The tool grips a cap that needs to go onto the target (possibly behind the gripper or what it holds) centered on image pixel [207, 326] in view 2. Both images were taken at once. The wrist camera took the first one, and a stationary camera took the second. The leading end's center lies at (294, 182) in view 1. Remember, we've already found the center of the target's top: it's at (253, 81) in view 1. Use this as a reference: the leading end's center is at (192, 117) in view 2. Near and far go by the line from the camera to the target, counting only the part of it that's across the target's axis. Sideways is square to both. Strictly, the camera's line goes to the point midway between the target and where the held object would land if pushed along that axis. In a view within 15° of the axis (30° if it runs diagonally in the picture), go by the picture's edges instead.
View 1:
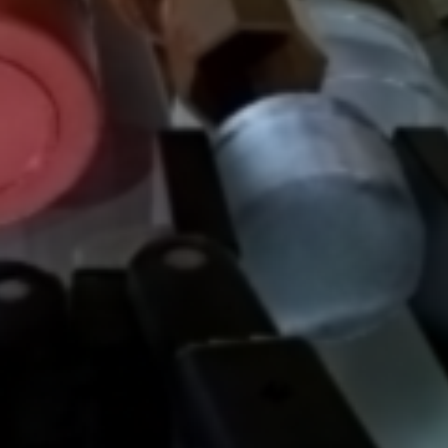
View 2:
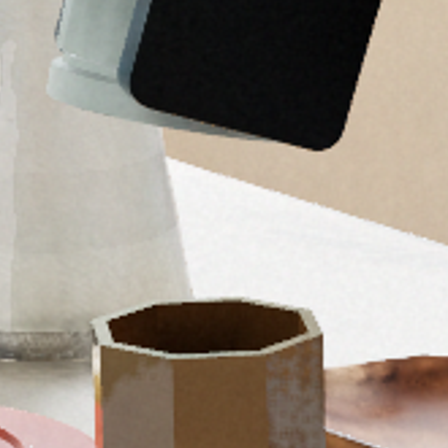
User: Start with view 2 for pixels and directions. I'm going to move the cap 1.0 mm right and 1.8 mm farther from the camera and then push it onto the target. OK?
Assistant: Not yet. Swing the cap's tail end 10° left and 7° closer to the camera, pivoting on its leading end. Then make that move, and guide it straight on.
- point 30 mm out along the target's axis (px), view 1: (297, 214)
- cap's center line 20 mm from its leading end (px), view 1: (321, 263)
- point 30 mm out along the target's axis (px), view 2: (200, 37)
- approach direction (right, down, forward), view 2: [0.03, 0.96, 0.26]
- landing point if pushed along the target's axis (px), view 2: (197, 331)
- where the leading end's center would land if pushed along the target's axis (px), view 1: (262, 87)
